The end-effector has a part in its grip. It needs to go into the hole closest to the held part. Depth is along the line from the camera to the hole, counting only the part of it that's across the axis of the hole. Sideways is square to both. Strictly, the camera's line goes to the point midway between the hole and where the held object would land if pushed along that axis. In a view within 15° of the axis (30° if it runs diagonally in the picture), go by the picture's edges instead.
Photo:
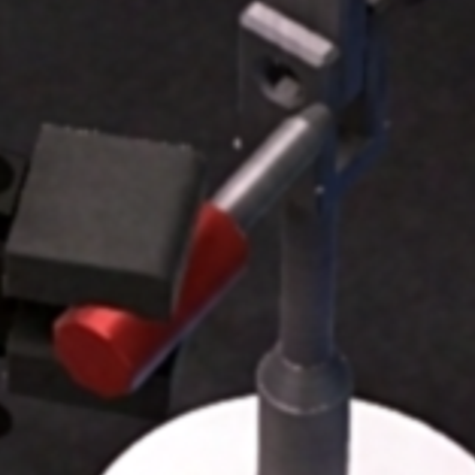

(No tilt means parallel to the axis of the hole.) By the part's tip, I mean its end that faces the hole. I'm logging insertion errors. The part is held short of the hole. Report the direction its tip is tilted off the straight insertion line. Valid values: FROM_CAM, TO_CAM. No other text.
FROM_CAM
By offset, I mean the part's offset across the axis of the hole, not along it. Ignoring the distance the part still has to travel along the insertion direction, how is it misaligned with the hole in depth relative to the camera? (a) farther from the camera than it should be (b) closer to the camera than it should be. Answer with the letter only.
b
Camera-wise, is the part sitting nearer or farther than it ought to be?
nearer
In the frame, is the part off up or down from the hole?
down
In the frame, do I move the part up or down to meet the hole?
up
